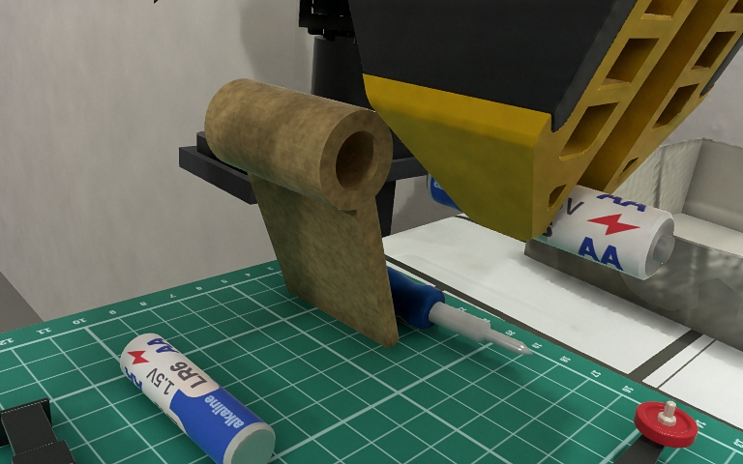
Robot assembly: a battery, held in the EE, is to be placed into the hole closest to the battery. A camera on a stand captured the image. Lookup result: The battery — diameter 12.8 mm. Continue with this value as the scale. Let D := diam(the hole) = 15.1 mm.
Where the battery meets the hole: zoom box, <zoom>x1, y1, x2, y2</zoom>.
<zoom>210, 0, 670, 460</zoom>
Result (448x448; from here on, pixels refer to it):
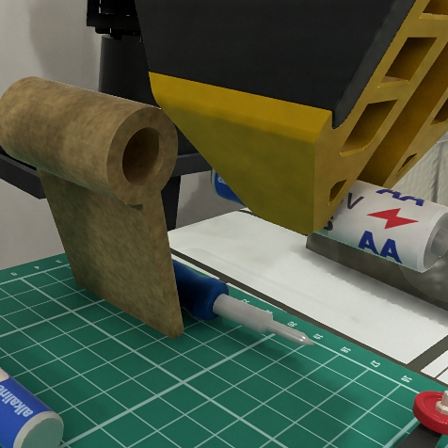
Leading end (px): (226, 169)
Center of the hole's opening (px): (144, 157)
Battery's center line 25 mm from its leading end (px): (320, 201)
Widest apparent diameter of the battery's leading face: 55 px
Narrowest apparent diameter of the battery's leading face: 32 px
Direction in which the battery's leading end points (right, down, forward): [-0.71, -0.32, 0.63]
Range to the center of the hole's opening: 15.7 cm
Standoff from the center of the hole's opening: 23.3 mm
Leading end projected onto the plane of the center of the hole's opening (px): (154, 147)

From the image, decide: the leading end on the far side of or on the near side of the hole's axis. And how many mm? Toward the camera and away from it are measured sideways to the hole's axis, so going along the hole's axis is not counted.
2.6 mm to the far side

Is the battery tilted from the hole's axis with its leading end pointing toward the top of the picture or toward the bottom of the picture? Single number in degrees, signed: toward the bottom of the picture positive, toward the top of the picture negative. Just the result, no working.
-1
